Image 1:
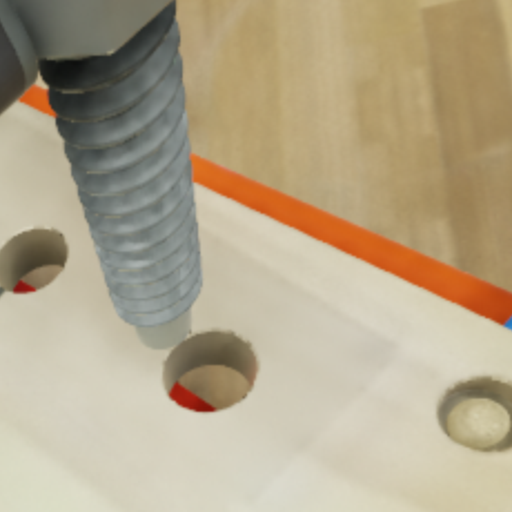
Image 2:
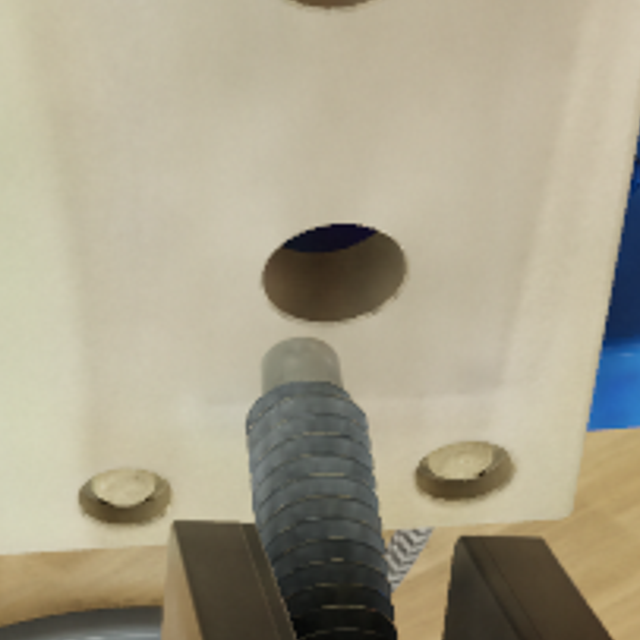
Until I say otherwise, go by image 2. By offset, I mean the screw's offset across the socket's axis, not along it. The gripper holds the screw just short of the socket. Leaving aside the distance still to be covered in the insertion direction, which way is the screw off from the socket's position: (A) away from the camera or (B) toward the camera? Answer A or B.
B

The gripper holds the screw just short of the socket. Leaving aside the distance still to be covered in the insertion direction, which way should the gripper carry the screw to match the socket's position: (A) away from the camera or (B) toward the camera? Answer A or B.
A

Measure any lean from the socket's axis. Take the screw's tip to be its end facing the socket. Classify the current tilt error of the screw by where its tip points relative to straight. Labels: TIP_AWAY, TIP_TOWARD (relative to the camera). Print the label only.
TIP_AWAY

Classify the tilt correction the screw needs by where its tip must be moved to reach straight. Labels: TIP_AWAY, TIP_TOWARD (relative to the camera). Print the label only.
TIP_TOWARD

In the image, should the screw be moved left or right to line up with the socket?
Right
